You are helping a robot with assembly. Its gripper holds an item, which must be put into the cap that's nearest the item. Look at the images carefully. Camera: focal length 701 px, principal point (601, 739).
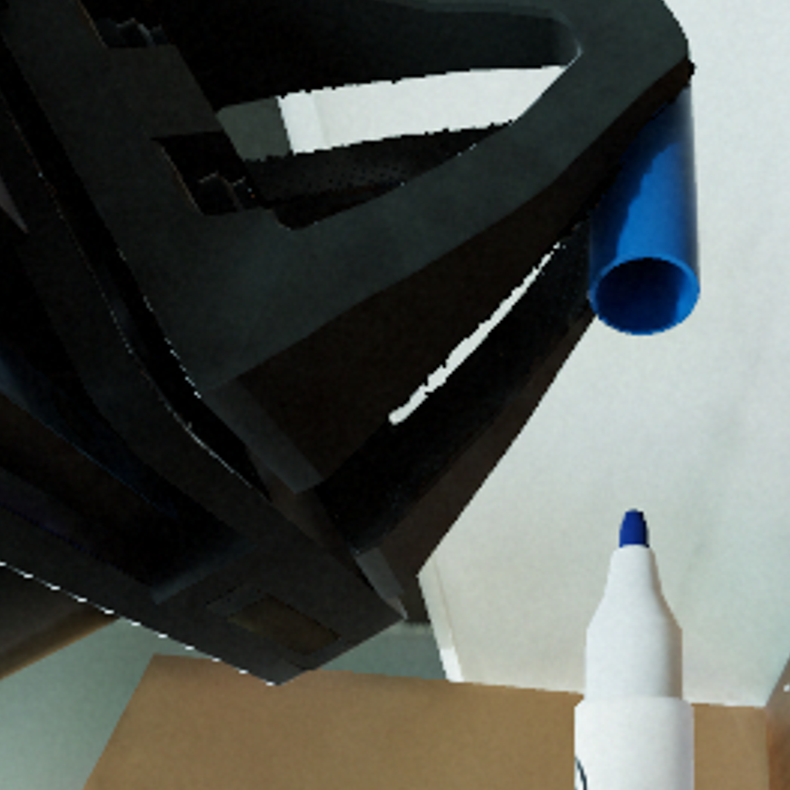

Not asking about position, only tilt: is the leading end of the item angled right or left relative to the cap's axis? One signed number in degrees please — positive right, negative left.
1
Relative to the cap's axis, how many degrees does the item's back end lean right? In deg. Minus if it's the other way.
-1
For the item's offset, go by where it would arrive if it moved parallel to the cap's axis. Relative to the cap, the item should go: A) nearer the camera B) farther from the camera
A
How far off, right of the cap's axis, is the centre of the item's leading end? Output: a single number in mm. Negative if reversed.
-1.9
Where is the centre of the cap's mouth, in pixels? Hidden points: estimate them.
(644, 297)
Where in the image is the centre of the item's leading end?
(633, 509)
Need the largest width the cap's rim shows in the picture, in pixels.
98 px
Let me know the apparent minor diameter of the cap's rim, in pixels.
73 px
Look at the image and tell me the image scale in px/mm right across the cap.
7.3
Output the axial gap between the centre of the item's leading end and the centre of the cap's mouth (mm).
29.4 mm
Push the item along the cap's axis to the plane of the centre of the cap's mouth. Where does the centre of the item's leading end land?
(631, 314)
